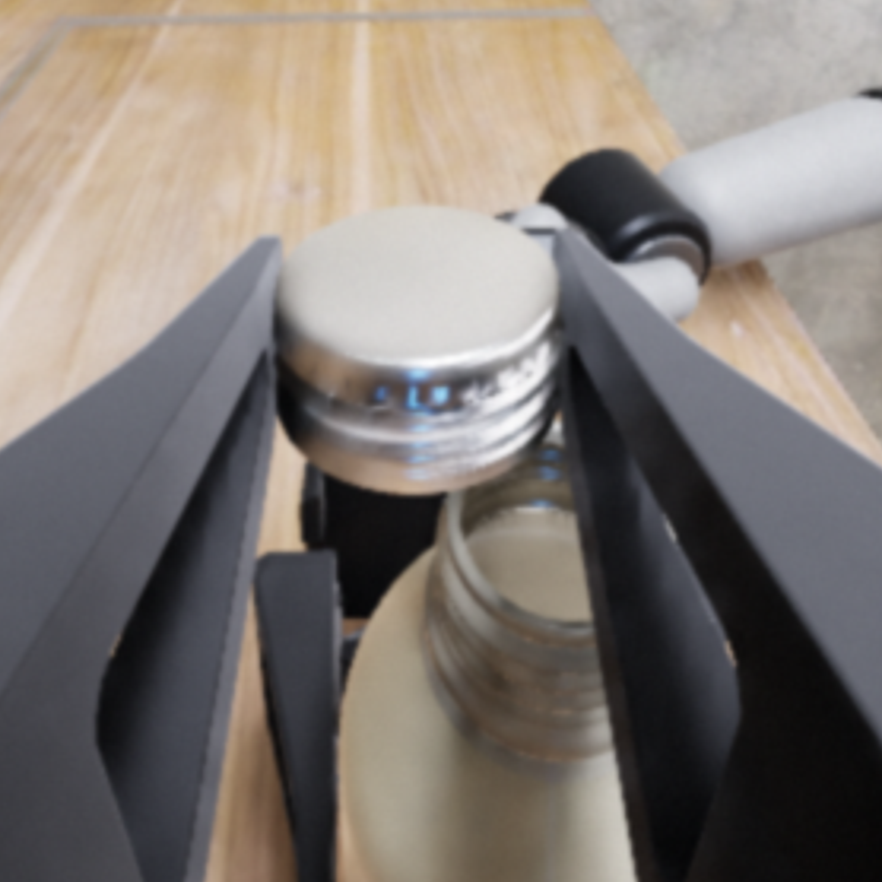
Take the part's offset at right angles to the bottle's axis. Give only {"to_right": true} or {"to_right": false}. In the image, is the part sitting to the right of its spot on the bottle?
{"to_right": false}
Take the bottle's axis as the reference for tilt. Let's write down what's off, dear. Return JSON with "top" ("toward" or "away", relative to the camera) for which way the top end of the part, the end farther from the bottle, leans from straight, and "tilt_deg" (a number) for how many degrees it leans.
{"top": "away", "tilt_deg": 7.6}
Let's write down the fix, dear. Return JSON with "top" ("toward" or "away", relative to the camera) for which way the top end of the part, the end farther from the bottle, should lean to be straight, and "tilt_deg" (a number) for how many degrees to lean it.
{"top": "toward", "tilt_deg": 7.6}
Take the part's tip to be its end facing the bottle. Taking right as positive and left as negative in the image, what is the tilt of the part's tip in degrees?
1.6°
